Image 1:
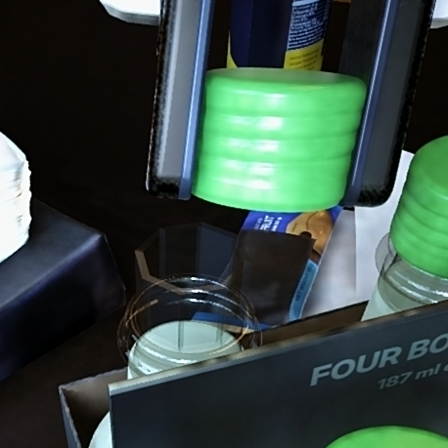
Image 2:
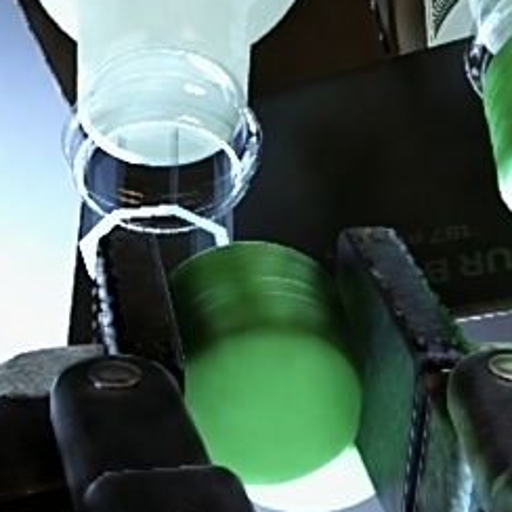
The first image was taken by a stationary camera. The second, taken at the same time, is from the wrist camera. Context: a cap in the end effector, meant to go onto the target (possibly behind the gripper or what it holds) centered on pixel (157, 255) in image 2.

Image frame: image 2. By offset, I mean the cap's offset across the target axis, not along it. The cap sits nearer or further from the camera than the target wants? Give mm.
Nearer, 1 mm.
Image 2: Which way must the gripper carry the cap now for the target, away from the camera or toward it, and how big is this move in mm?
Away from the camera, 1 mm.
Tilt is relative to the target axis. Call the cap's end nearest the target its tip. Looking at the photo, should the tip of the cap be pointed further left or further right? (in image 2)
It should be pointed further right.
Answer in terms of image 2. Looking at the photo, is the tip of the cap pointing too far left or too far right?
It's pointing too far left.
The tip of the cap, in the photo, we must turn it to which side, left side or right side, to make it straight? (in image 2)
right
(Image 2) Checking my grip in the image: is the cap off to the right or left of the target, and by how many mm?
Right, 11 mm
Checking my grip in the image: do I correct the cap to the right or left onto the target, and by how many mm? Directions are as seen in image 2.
Left, 11 mm
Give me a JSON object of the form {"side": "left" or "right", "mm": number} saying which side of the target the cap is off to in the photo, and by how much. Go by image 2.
{"side": "right", "mm": 11}
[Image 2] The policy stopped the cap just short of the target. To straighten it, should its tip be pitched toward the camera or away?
Its tip should be pitched toward the camera.
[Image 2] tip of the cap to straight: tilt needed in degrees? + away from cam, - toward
-20.2°
